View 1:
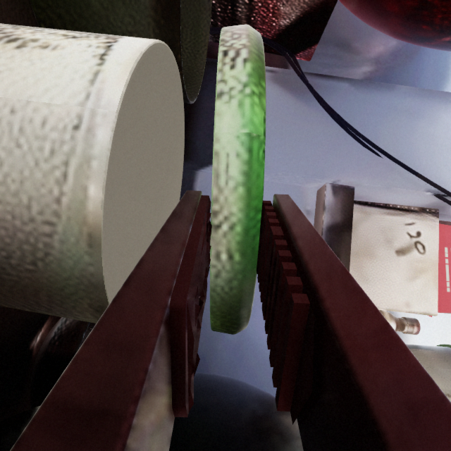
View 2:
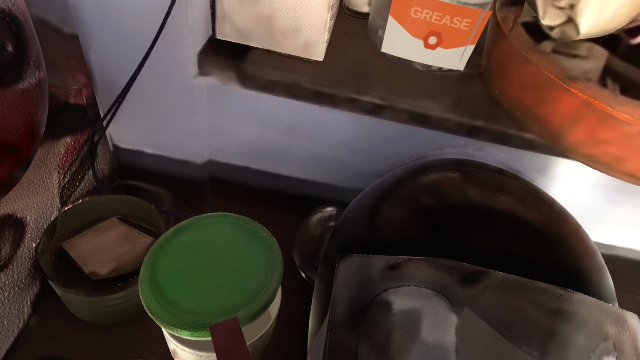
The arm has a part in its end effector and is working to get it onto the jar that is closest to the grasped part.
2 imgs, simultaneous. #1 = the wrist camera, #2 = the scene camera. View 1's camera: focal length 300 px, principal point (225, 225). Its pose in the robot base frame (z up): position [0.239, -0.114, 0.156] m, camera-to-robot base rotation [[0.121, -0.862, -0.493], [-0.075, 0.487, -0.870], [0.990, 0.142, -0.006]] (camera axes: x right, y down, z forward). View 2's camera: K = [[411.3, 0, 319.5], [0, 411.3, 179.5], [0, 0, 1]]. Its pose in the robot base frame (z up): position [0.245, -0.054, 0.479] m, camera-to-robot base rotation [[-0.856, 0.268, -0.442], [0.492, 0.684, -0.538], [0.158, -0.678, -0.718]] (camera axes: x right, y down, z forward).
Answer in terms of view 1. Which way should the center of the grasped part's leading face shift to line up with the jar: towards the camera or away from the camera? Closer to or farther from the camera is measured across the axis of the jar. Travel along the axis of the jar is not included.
Towards
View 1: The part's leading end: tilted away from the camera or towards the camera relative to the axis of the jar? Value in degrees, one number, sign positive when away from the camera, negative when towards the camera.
-1
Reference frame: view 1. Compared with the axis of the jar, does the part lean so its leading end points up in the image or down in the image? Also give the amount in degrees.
6 degrees down
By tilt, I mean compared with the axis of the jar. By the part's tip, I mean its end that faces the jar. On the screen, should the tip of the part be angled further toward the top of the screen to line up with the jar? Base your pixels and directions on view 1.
Yes
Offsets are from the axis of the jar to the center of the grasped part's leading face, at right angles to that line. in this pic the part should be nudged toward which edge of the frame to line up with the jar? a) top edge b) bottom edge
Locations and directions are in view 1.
b
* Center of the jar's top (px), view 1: (158, 192)
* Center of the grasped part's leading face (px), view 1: (218, 188)
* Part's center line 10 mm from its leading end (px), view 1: (240, 189)
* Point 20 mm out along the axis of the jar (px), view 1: (205, 198)
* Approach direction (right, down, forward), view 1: [-0.99, -0.14, 0.01]
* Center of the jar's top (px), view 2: (220, 291)
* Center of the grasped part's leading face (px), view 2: (214, 273)
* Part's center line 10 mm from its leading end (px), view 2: (212, 267)
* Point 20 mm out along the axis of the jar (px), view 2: (220, 280)
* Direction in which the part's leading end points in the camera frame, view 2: [-0.05, 0.69, 0.72]
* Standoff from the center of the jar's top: 24.6 mm
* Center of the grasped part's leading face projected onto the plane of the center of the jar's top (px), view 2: (214, 287)
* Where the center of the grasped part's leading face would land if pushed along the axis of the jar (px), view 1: (162, 180)
